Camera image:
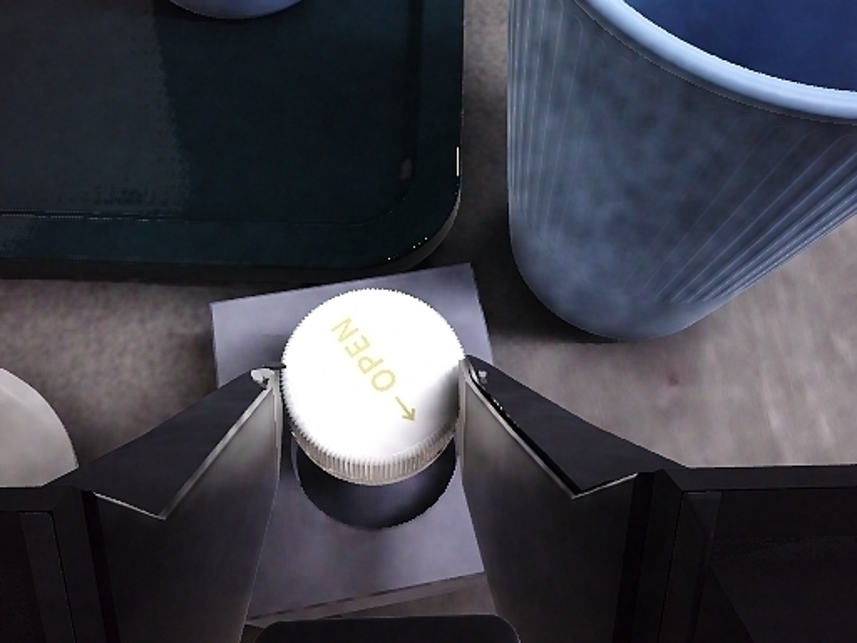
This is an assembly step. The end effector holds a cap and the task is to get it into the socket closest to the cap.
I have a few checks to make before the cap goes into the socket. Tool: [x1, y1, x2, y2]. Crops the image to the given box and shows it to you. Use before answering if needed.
[160, 250, 550, 640]
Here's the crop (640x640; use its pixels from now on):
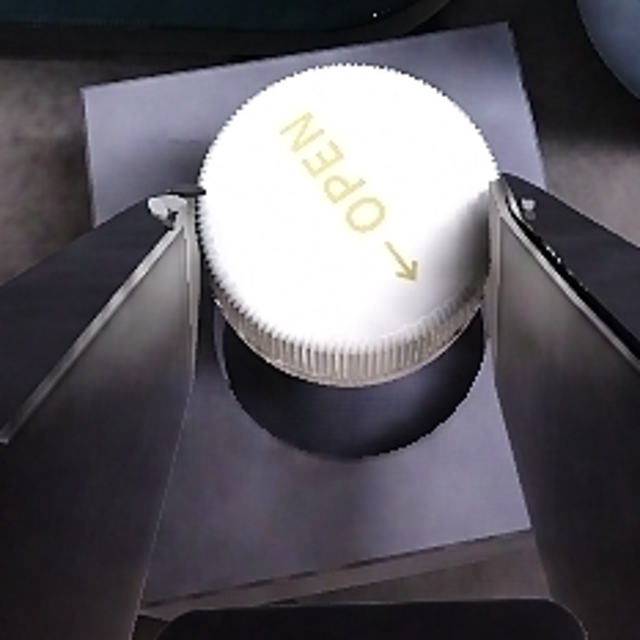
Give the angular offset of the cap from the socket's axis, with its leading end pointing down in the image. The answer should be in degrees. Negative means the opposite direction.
0
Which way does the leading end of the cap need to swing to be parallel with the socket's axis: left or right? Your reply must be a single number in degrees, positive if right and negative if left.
+1
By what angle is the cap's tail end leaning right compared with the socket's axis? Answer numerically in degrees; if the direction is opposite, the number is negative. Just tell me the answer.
+1
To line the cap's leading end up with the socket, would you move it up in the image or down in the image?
down
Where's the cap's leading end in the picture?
[351, 246]
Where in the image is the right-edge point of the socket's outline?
[489, 318]
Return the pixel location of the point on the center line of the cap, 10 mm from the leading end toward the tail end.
[350, 217]
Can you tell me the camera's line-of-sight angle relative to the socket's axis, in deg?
14
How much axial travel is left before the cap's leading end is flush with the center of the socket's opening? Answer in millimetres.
Unclear from nearly end-on: probably 9 to 25 mm. A side view would help.
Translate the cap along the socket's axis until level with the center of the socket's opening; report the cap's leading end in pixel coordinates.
[354, 281]
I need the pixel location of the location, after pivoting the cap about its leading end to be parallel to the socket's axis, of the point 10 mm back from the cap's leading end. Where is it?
[348, 217]
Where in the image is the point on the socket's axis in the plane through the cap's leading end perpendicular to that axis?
[348, 285]
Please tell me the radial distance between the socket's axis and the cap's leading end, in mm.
4
